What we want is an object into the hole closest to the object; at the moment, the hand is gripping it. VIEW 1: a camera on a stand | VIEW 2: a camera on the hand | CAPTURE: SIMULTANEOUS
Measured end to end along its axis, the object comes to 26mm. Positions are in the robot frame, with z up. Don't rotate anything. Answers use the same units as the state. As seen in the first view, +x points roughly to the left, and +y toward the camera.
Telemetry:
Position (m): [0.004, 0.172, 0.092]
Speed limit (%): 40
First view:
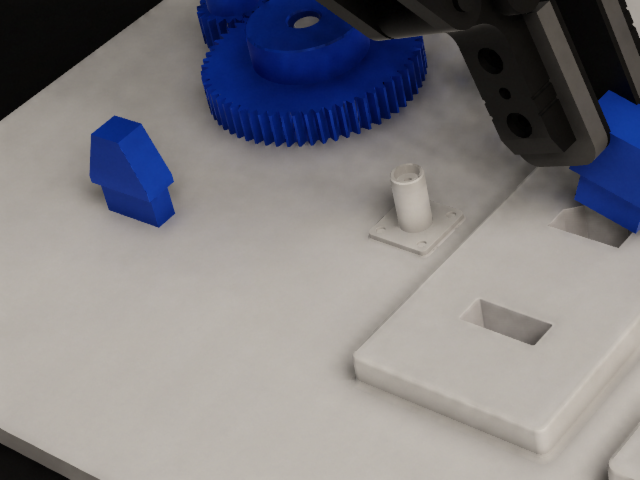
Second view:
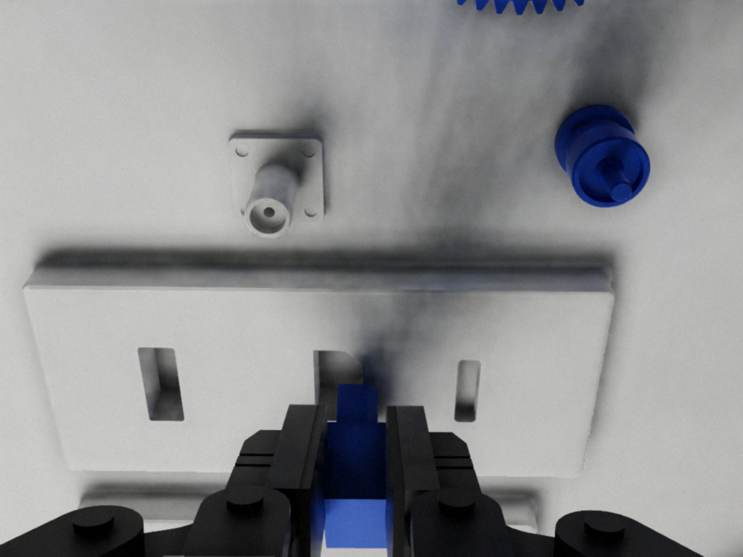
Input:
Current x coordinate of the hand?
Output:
0.004
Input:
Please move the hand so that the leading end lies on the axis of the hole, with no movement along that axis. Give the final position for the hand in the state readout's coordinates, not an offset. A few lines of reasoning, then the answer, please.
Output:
Now at [0.004, 0.172, 0.092]
Move by [0.005, 0.002, 0.000]
x: 0.004 + 0.005 = 0.009
y: 0.172 + 0.002 = 0.174
z: 0.092 + 0.000 = 0.092
Answer: [0.009, 0.174, 0.092]
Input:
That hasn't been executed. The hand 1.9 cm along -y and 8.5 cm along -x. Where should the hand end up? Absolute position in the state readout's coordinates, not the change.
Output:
[-0.081, 0.153, 0.092]
